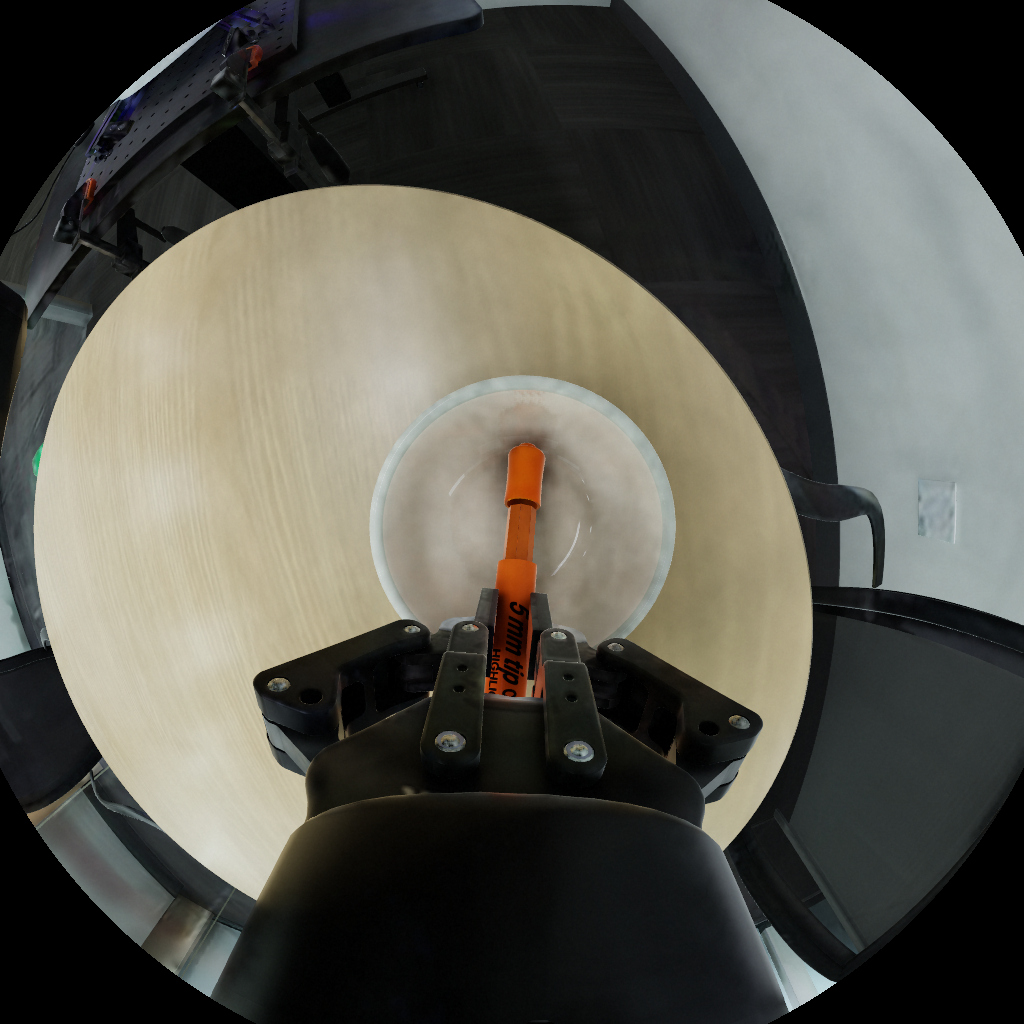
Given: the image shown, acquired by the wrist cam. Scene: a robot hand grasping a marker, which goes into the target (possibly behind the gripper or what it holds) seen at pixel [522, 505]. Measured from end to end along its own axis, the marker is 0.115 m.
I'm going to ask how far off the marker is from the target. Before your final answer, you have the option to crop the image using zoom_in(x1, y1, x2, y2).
zoom_in(430, 480, 570, 620)
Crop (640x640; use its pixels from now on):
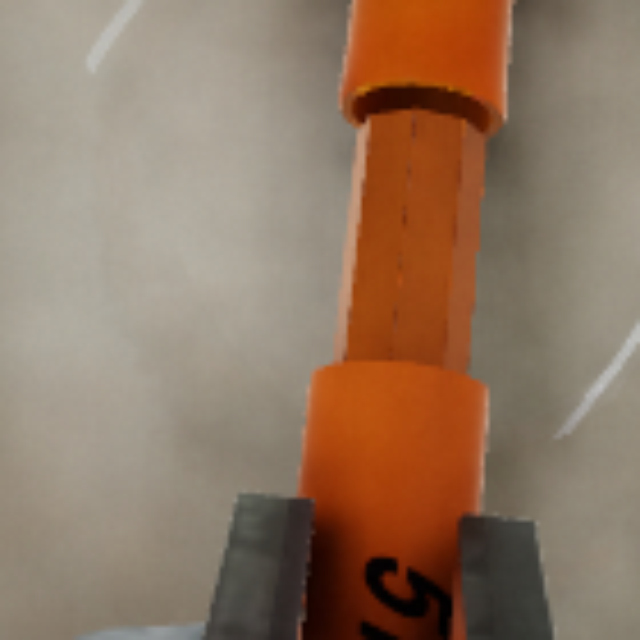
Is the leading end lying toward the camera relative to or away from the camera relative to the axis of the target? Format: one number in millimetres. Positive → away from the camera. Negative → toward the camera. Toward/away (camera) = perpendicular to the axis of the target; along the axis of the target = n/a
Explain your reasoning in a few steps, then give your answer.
Leading end at (421, 136), target at (421, 114)
Gap along the axis ≈ 2.5 mm
Pushed straight in, it lands at (424, 114)
Its miss has a component of 0.6 px toward the camera
Scale that way ≈ 3.88 px/mm
Offset = 0.6 / 3.88 = 0.2 mm
Final answer: -0.2
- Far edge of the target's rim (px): (418, 142)
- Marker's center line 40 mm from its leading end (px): (386, 514)
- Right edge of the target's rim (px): (493, 121)
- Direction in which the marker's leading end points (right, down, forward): [0.09, -0.92, 0.39]
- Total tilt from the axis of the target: 0°
